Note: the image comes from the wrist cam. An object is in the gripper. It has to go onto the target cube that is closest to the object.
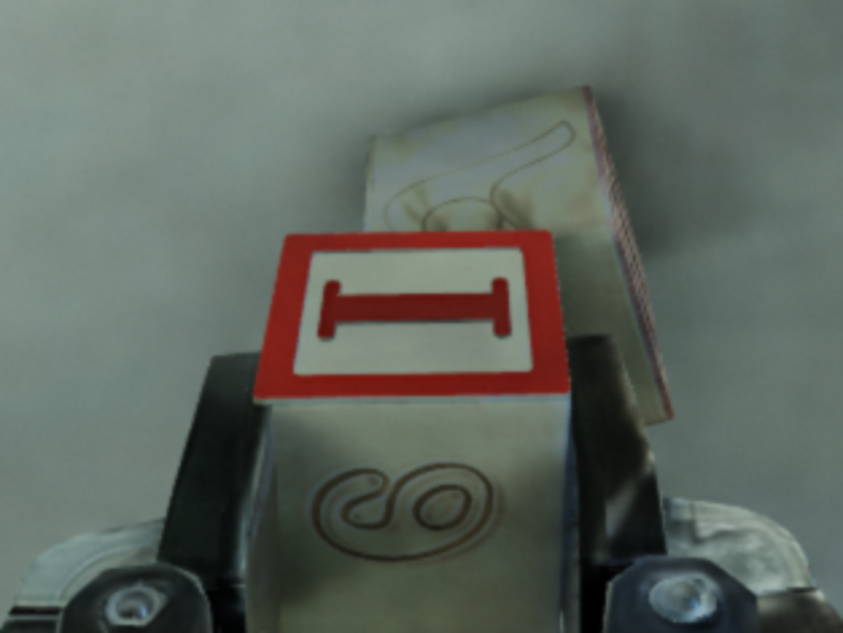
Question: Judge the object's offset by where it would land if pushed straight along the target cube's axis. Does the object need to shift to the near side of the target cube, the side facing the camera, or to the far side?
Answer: far

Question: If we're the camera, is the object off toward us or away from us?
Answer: toward us

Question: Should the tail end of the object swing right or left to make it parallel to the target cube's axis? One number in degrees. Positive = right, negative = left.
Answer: 0

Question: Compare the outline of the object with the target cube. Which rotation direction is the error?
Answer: Clockwise

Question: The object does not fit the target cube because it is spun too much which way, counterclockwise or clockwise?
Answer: clockwise

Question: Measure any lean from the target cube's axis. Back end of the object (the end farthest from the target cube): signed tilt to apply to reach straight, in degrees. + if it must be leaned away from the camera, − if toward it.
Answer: 5°

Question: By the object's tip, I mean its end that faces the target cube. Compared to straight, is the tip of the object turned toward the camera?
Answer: No

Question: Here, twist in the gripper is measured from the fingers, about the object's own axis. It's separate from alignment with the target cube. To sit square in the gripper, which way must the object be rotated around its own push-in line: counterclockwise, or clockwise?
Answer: It must be rotated counterclockwise, by 2 degrees.

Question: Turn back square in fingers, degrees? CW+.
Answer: -2°
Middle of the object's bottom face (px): (418, 346)
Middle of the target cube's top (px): (521, 356)
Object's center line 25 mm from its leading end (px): (416, 495)
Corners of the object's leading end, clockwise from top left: (284, 228), (551, 228), (543, 455), (293, 455)
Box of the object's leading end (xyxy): [284, 228, 551, 455]
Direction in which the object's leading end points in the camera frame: [0.00, -0.37, 0.93]
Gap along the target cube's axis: 2.4 mm
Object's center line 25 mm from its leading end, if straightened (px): (418, 511)
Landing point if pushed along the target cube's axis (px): (418, 332)
